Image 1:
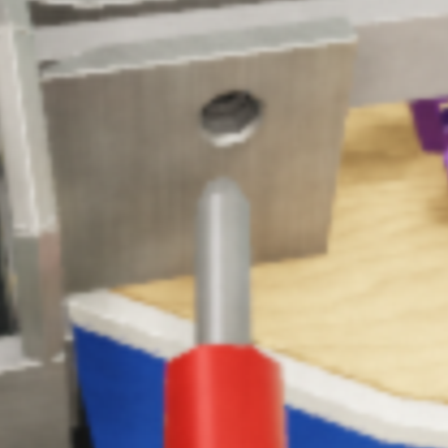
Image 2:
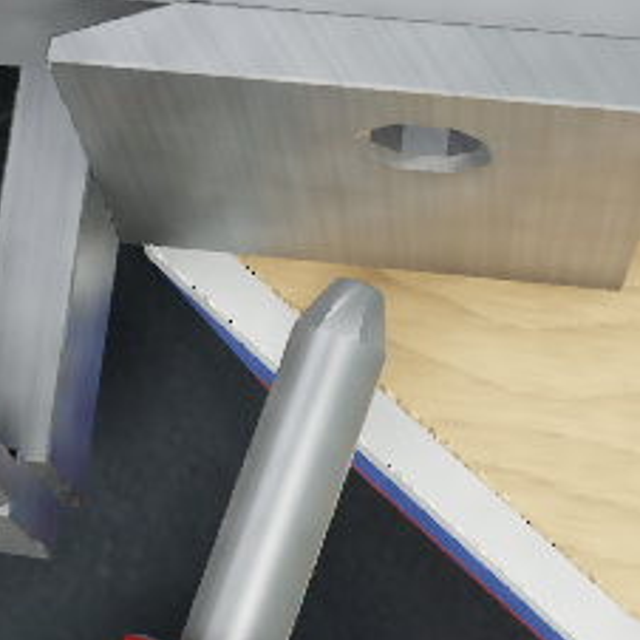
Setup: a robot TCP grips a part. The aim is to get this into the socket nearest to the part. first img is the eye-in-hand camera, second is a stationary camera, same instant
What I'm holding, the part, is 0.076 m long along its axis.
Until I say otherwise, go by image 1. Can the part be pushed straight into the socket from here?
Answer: No. Swing the part's rear end 14.2° right and 2.1° to the near side, pivoting on its leading end. Move the part 4.8 mm right and 2.0 mm to the near side. Then guide it straight in.
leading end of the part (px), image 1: (222, 185)
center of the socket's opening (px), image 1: (231, 117)
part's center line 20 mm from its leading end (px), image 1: (223, 293)
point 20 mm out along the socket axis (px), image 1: (263, 207)
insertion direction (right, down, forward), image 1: [-0.23, -0.67, 0.71]
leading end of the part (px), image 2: (360, 284)
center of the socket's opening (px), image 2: (424, 147)
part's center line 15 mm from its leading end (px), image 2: (300, 455)
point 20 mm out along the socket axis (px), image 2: (398, 382)
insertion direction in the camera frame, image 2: [0.14, -0.96, 0.26]
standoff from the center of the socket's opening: 11.4 mm
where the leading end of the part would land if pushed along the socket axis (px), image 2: (375, 155)
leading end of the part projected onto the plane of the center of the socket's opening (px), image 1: (205, 135)

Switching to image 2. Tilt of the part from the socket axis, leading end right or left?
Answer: right

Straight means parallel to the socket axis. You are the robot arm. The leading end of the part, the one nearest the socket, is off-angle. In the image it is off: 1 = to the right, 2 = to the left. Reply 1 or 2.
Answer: 1
